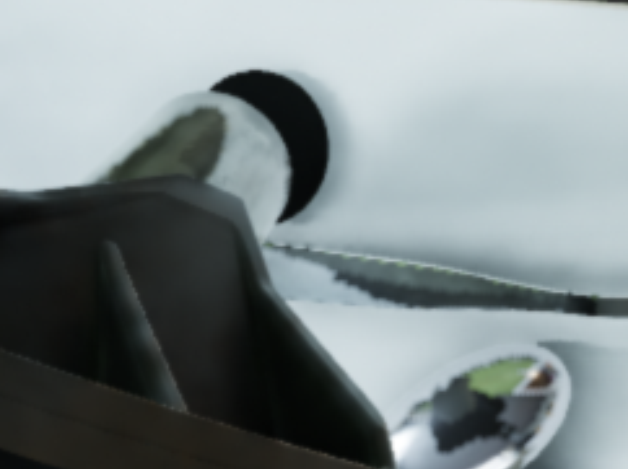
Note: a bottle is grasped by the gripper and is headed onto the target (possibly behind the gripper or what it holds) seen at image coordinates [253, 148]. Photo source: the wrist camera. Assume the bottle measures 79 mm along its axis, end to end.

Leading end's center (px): [212, 168]
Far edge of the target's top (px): [184, 152]
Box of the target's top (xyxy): [185, 70, 326, 227]
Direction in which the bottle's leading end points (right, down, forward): [0.18, -0.34, 0.92]
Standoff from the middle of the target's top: 13.0 mm
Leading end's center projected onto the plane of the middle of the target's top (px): [241, 167]
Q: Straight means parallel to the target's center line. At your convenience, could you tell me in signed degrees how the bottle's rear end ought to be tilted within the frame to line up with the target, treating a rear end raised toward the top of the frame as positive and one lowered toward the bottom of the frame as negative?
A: +20°
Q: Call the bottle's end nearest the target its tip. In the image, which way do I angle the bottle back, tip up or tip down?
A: Tip down
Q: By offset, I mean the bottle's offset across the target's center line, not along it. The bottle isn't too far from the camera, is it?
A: Yes, it is.
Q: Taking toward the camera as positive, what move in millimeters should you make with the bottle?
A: 3.1 mm
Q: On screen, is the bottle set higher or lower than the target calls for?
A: lower
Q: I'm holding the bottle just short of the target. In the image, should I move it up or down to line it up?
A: up
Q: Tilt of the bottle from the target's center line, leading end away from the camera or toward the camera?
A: Away
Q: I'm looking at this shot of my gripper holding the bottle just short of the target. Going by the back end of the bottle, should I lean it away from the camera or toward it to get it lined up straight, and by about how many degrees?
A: Away from the camera, 8°
